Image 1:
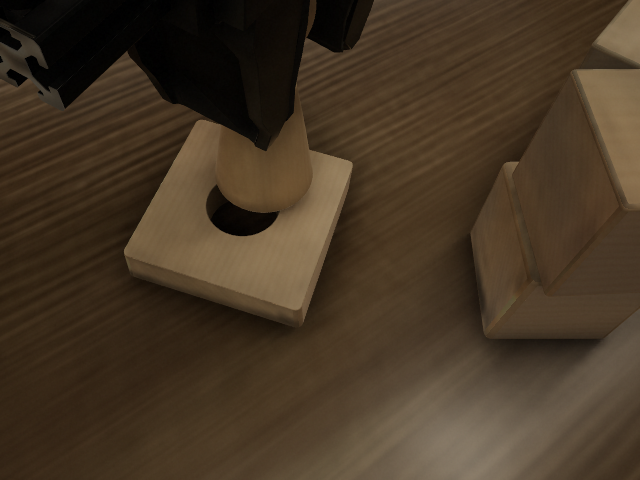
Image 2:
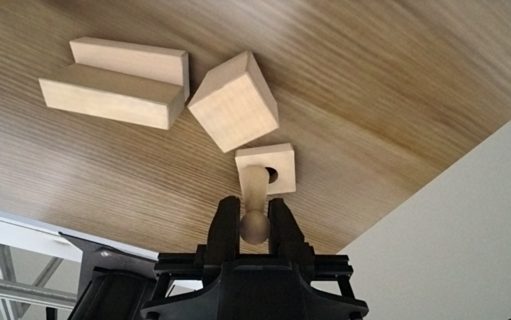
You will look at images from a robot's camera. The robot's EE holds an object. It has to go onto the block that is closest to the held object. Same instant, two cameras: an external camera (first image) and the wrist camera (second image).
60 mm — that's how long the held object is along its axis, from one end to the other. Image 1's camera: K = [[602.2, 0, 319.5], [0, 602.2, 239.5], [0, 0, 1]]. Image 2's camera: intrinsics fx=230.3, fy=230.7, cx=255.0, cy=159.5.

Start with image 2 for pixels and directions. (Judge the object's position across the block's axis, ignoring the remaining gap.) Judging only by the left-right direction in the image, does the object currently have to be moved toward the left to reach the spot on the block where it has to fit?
No
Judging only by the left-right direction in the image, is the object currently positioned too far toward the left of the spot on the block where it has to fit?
Yes
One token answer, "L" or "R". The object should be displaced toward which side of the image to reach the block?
R
